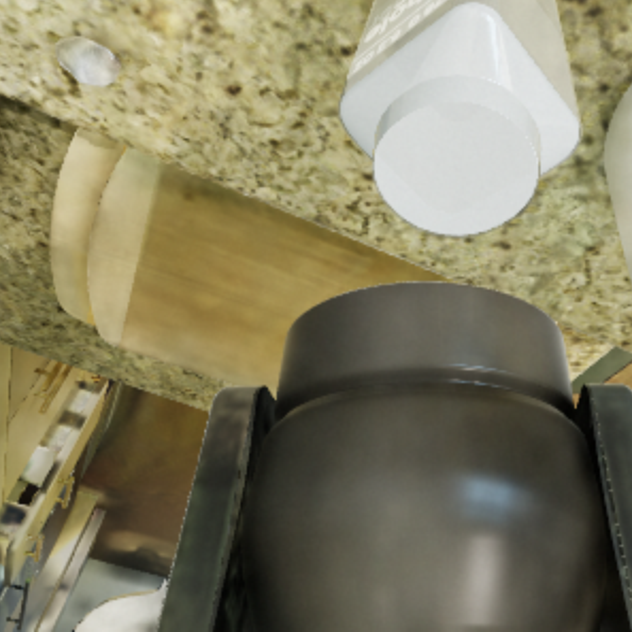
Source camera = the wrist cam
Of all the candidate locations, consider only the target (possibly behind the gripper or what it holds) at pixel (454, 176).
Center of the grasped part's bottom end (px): (423, 350)
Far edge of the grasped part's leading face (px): (419, 399)
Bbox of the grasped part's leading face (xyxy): [285, 278, 562, 399]
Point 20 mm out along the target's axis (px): (451, 229)
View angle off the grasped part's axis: 66°
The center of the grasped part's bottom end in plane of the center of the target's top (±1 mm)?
No
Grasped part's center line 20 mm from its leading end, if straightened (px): (413, 460)
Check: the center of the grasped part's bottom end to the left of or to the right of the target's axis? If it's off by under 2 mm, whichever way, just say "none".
Left
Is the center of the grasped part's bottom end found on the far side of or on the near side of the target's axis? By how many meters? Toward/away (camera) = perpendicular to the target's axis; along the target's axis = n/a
Near side, 0.0064 m
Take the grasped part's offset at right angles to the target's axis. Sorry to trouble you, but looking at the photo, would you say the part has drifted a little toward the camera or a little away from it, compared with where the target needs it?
toward
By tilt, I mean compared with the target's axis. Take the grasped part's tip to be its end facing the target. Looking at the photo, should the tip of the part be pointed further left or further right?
It should be pointed further right.
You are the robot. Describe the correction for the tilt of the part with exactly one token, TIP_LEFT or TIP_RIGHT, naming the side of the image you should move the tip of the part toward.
TIP_RIGHT
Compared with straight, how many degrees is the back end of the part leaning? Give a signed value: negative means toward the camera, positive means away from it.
+12°
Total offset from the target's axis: 0.0073 m
